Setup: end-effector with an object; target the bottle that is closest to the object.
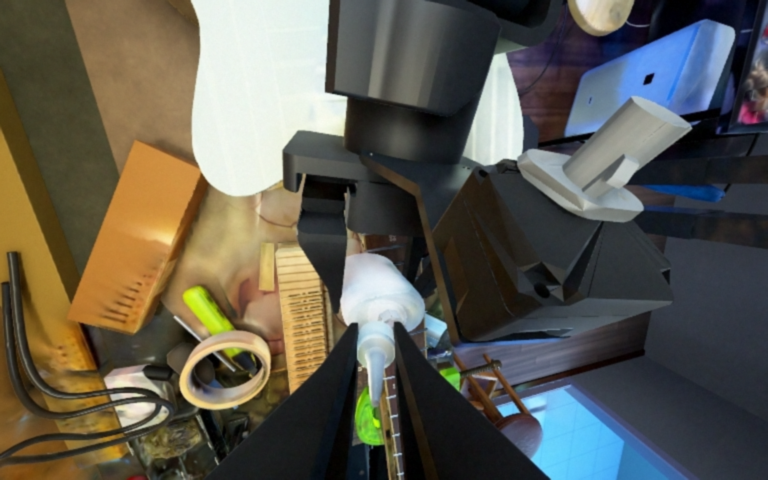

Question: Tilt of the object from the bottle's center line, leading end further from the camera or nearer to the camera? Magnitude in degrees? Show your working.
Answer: Leading end at (376, 338)
30 mm back along its center line: (375, 390)
If it were straight, that would be at (394, 392)
The difference has a component of 8.9 px nearer to the camera
At about 2.47 px/mm, that's 8.9 / 2.47 = 3.6 mm
Its tail end leans asin(3.6 / 30) = 7° that way, so its leading end points further from the camera
So: further, 7°
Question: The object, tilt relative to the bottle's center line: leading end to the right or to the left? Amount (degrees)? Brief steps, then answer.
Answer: Leading end at (376, 338)
30 mm back along its center line: (375, 390)
If it were straight, that would be at (394, 392)
The difference has a component of 16.6 px to the left
At about 3.17 px/mm, that's 16.6 / 3.17 = 5.2 mm
Its tail end leans asin(5.2 / 30) = 10° that way, so its leading end points to the right
So: right, 10°
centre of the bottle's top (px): (393, 328)
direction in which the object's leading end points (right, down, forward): [-0.02, -0.17, 0.99]
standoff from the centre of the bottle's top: 4.9 mm
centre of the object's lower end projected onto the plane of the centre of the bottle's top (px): (374, 331)
